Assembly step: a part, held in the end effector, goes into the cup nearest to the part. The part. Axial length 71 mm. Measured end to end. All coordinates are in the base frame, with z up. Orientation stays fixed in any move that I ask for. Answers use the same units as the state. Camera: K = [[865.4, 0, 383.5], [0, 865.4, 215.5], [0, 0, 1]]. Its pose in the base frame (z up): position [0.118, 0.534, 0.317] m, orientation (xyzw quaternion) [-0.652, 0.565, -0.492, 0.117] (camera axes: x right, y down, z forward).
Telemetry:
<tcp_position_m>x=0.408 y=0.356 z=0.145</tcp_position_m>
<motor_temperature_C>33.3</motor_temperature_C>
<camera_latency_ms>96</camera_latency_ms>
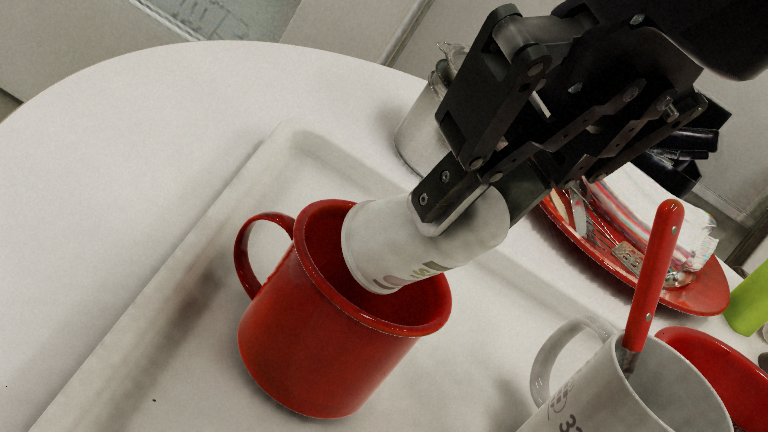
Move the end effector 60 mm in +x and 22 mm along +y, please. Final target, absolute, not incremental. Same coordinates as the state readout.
x=0.468 y=0.378 z=0.145

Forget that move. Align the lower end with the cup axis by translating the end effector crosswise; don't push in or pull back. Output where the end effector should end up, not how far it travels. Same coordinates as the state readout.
x=0.419 y=0.344 z=0.145
